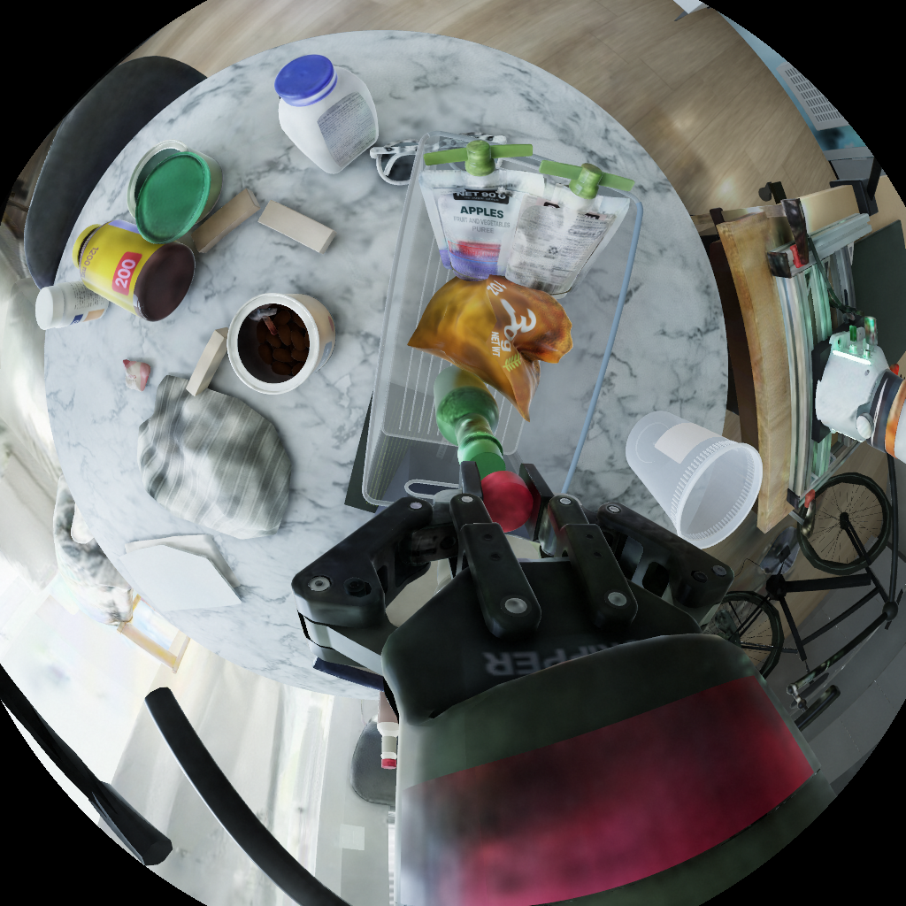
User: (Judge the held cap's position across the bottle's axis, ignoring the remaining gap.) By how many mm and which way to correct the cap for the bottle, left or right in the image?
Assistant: 2.9 mm left
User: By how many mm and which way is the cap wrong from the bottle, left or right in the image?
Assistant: 2.9 mm right
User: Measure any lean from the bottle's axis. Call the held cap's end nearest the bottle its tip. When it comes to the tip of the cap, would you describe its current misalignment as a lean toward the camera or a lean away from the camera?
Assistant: Away
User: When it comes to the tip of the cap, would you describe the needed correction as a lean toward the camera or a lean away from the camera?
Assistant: Toward
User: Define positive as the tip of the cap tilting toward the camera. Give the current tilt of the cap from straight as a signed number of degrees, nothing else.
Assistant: -4.4
